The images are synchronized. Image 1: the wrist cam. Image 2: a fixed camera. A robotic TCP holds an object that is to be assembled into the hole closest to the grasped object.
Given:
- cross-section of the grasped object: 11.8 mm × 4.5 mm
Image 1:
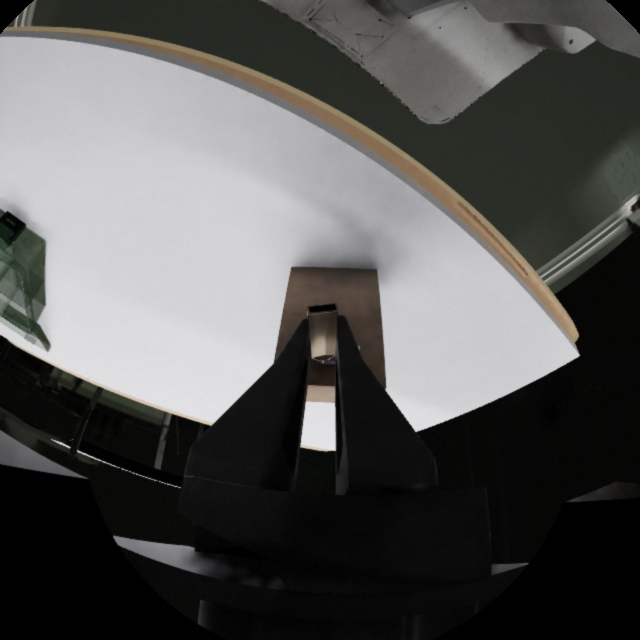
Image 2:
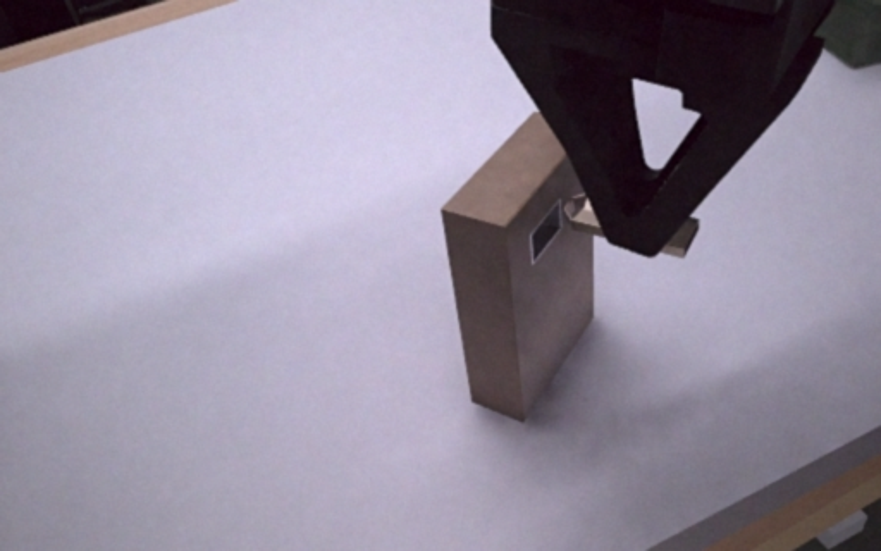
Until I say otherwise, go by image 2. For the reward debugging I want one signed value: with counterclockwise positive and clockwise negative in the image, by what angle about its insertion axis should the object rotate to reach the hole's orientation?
-11°
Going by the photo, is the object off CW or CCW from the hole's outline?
It's off 11° CCW.
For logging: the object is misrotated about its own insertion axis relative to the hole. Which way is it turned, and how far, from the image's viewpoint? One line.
counterclockwise 11 degrees
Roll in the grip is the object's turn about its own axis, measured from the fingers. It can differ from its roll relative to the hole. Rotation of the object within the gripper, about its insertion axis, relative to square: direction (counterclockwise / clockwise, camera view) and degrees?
counterclockwise, 10°
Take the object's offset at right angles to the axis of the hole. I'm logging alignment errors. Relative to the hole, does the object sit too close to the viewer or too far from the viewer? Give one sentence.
It sits too far from the viewer.
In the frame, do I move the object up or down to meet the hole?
down
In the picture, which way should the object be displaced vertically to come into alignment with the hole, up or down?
Down
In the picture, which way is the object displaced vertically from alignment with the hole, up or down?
Up
